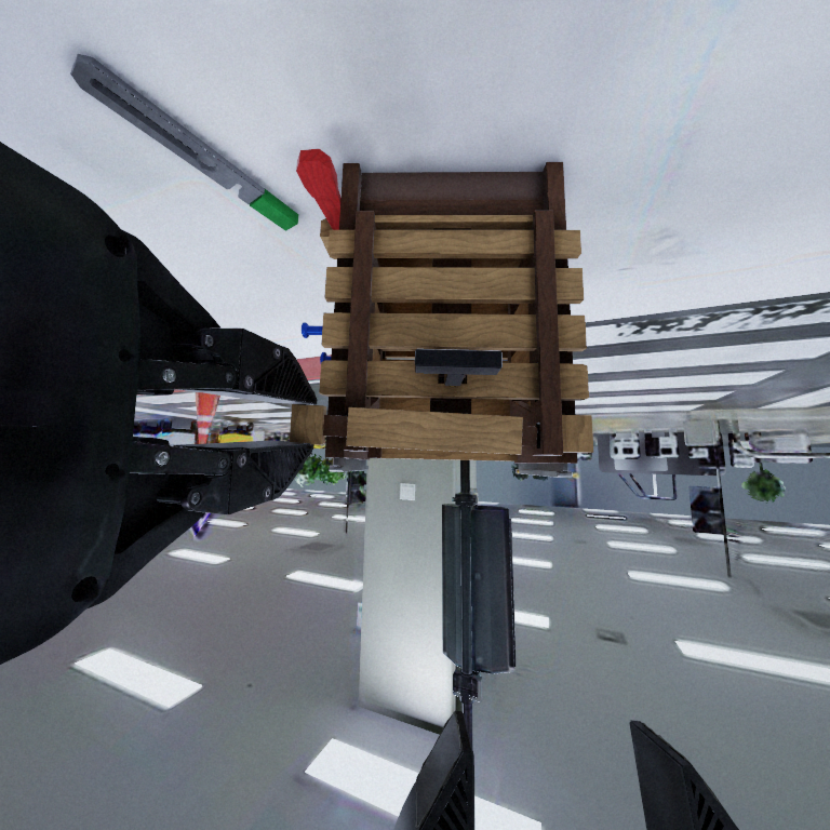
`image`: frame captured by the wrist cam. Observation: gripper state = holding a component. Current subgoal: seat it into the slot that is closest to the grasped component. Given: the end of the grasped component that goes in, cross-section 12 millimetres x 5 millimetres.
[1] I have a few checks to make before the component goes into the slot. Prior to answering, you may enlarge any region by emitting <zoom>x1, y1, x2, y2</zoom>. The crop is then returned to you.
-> <zoom>460, 380, 570, 490</zoom>
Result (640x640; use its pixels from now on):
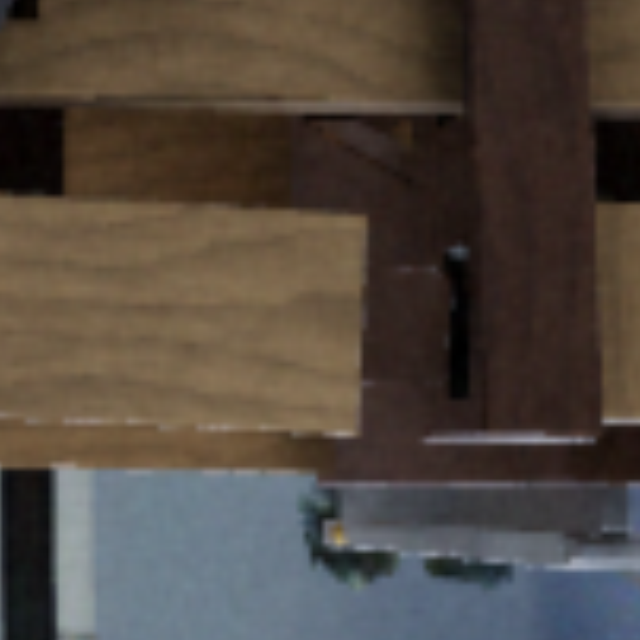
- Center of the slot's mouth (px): (456, 322)
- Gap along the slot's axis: 2.1 mm
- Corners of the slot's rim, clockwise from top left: (445, 256), (463, 249), (467, 392), (449, 394)
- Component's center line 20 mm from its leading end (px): (252, 318)
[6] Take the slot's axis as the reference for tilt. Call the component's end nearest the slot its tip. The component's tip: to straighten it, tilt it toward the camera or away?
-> Toward, by 6.0°.
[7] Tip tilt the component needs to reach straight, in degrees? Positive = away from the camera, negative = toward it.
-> -6.0°
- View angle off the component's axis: 66.1°
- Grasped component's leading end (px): (443, 328)
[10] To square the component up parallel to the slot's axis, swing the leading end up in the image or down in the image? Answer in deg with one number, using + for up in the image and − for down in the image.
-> 1.7
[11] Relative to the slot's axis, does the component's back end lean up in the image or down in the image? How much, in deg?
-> 1.7° up
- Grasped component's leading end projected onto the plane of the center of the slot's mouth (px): (464, 328)
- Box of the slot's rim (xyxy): [445, 249, 467, 394]
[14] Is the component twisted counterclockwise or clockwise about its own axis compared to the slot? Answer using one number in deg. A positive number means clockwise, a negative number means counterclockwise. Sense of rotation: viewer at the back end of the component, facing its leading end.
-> 6.2
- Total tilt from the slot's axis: 6.2°
